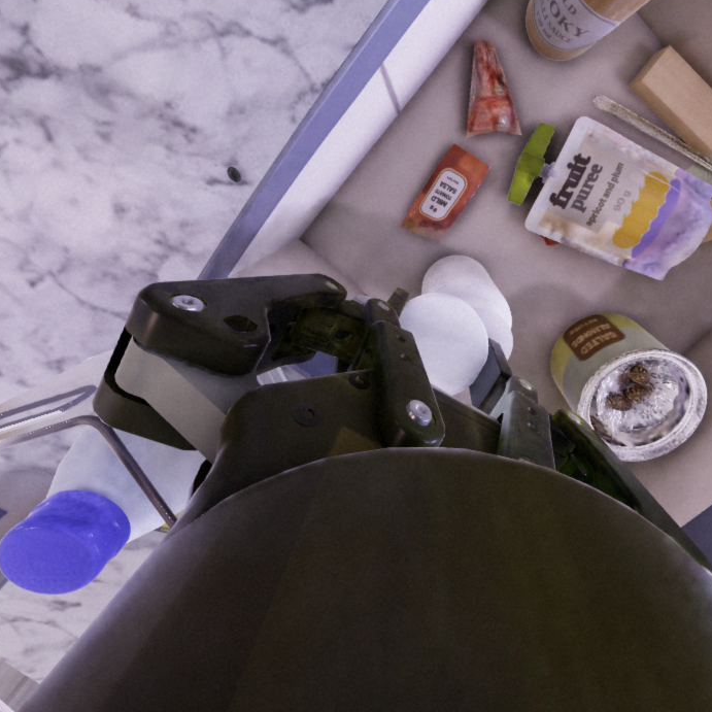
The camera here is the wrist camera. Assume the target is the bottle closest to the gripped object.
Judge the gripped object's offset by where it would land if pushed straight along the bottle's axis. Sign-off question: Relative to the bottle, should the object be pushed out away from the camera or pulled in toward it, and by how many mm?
Out away from the camera, 9.8 mm
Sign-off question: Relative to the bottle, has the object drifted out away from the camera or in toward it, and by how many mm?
In toward the camera, 9.8 mm
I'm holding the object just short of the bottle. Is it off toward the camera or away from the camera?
It's off toward the camera.
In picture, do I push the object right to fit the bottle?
Yes
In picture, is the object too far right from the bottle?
No
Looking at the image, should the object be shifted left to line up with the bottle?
No
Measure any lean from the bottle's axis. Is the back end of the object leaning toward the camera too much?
Yes
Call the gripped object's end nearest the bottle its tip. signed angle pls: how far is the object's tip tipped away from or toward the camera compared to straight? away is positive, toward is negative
+11°
